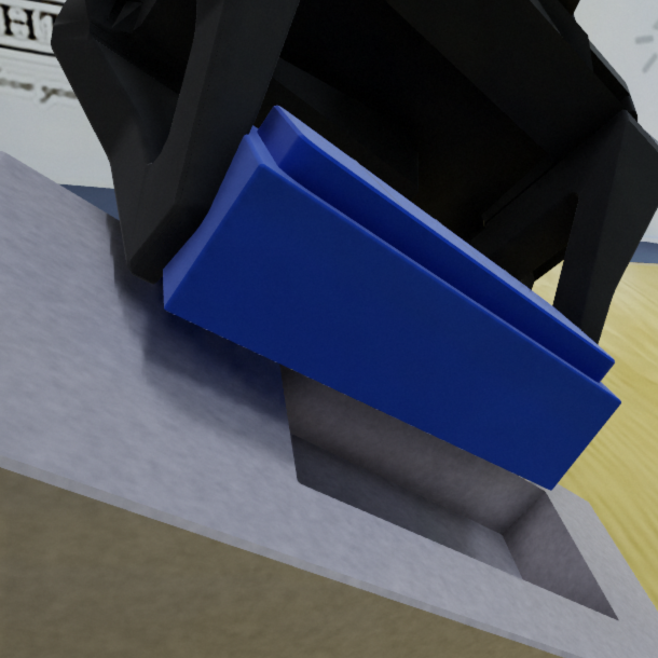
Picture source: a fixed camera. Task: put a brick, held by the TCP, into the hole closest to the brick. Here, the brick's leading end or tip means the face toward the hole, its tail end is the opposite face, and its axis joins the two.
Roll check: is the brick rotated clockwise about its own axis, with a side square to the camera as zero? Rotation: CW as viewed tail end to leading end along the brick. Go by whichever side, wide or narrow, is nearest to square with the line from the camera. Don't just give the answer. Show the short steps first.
Across its leading end, its midline runs from [161, 261] to [514, 441]
Square to the camera, that would run from [184, 240] to [534, 480]
So it's rolled about 27° counterclockwise
Answer: no
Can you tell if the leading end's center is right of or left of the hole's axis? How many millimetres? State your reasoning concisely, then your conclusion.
Leading end at [371, 368], hole at [459, 488]
Gap along the axis ≈ 7.7 mm
Pushed straight in, it lands at [340, 403]
Its miss has a component of 144.8 px left
Scale that way ≈ 6.12 px/mm
Offset = 144.8 / 6.12 = 23.7 mm
Answer: left, 23.7 mm
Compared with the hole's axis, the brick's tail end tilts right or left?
left
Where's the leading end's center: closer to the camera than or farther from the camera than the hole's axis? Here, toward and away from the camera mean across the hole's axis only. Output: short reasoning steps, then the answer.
Leading end at [371, 368], hole at [459, 488]
Gap along the axis ≈ 7.7 mm
Pushed straight in, it lands at [340, 403]
Its miss has a component of 16.4 px closer to the camera
Scale that way ≈ 2.25 px/mm
Offset = 16.4 / 2.25 = 7.3 mm
Answer: closer
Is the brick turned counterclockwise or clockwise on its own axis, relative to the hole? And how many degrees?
counterclockwise, 1°
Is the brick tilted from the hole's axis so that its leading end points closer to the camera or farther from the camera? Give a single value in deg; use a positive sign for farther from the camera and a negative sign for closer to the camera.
-2
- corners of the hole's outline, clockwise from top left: [275, 335], [545, 491], [619, 621], [297, 482]
